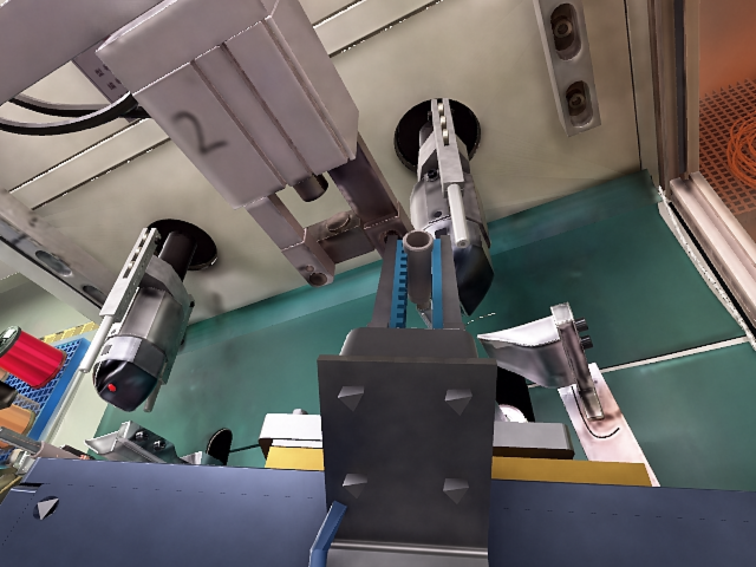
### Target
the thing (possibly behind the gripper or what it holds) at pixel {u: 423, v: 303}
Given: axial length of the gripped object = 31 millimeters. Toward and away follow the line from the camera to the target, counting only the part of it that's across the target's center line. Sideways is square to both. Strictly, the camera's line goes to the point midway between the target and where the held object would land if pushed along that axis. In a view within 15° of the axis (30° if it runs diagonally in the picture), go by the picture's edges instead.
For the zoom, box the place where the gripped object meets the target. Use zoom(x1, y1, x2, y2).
zoom(340, 200, 460, 320)
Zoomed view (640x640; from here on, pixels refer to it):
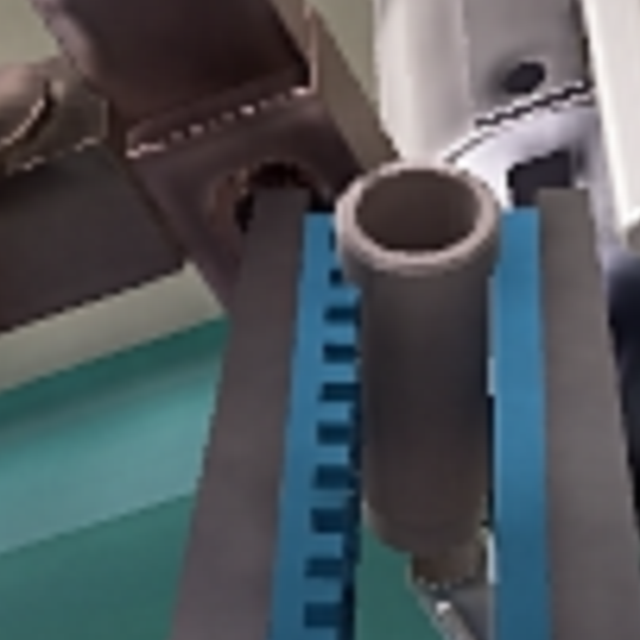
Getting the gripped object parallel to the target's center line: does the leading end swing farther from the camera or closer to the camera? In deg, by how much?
9° closer
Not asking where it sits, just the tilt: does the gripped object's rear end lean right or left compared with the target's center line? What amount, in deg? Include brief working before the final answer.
Leading end at (424, 509)
30 mm back along its center line: (417, 216)
If it were straight, that would be at (253, 244)
The difference has a component of 152.2 px right
At about 15.09 px/mm, that's 152.2 / 15.09 = 10.1 mm
Its rear end leans asin(10.1 / 30) = 20° that way, so its leading end points left
Final answer: 20° right
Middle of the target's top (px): (446, 552)
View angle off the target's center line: 44°
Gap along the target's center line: 4.6 mm
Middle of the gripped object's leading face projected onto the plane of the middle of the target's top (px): (447, 544)
